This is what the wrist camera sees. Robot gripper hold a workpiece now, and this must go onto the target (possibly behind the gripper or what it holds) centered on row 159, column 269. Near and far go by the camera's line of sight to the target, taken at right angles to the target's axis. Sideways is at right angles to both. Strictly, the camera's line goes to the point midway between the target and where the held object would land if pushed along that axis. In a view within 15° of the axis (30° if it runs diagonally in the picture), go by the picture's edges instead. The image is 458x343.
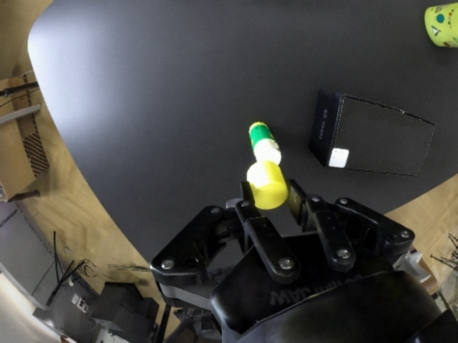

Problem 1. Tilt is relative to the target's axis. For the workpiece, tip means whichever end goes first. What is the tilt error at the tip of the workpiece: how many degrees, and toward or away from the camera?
10° toward the camera
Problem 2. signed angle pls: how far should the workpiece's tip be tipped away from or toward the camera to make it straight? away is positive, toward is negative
+10°
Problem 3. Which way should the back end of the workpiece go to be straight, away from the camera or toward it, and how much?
Toward the camera, 10 degrees.
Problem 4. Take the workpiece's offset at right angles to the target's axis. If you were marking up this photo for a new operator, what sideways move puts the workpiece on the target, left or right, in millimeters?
Right, 9.5 mm
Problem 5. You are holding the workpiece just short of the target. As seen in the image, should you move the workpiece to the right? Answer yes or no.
Yes
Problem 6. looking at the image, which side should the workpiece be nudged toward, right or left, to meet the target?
right
